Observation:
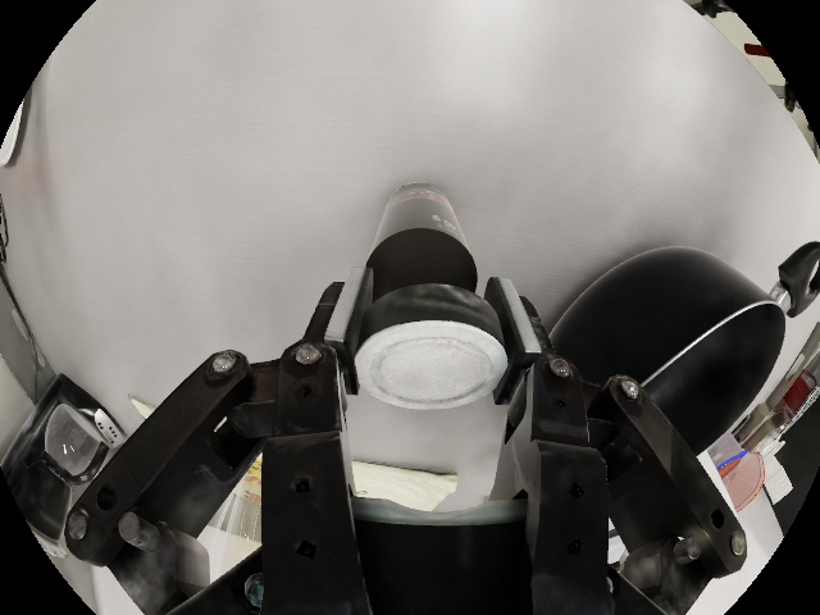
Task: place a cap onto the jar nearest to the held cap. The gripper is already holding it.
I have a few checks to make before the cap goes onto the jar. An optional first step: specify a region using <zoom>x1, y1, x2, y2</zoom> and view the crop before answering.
<zoom>290, 200, 600, 510</zoom>
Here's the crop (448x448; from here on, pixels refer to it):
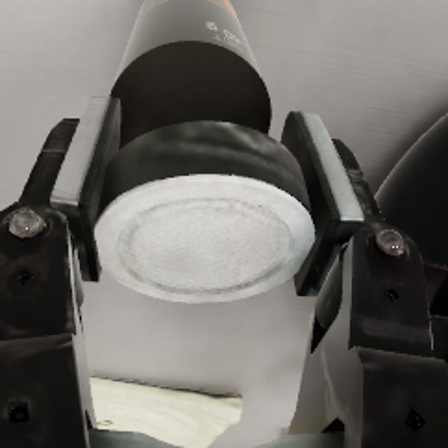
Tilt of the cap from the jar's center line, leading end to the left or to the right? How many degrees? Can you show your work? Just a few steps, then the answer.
Leading end at (202, 199)
10 mm back along its center line: (203, 241)
If it were straight, that would be at (204, 234)
The difference has a component of 0.8 px to the left
At about 5.52 px/mm, that's 0.8 / 5.52 = 0.1 mm
Its rear end leans asin(0.1 / 10) = 1° that way, so its leading end points to the right
Answer: 1 degree right
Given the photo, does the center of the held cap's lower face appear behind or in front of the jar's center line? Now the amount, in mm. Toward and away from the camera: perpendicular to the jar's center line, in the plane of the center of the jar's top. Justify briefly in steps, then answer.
Leading end at (202, 199), jar at (189, 119)
Gap along the axis ≈ 26.3 mm
Pushed straight on, it lands at (198, 131)
Its miss has a component of 12.5 px away from the viewer
Scale that way ≈ 3.55 px/mm
Offset = 12.5 / 3.55 = 3.5 mm
Answer: 3.5 mm behind
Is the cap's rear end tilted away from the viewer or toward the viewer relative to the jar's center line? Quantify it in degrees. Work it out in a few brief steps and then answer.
If it were straight, the cap would be seen about 39° from end-on
It's seen about 51° from end-on
Its rear end leans 51 - 39 = 12° away from the viewer, so its leading end points toward the viewer
Answer: 12 degrees away
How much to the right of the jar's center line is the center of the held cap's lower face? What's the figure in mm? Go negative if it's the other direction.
2.2
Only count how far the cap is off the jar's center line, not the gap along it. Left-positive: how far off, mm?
-2.2 mm
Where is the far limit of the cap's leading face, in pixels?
(203, 254)
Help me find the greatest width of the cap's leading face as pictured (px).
203
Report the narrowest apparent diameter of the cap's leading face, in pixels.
132
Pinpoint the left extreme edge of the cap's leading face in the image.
(101, 201)
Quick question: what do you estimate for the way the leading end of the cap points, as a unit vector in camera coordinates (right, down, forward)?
[0.02, -0.71, 0.71]
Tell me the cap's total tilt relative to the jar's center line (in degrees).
11
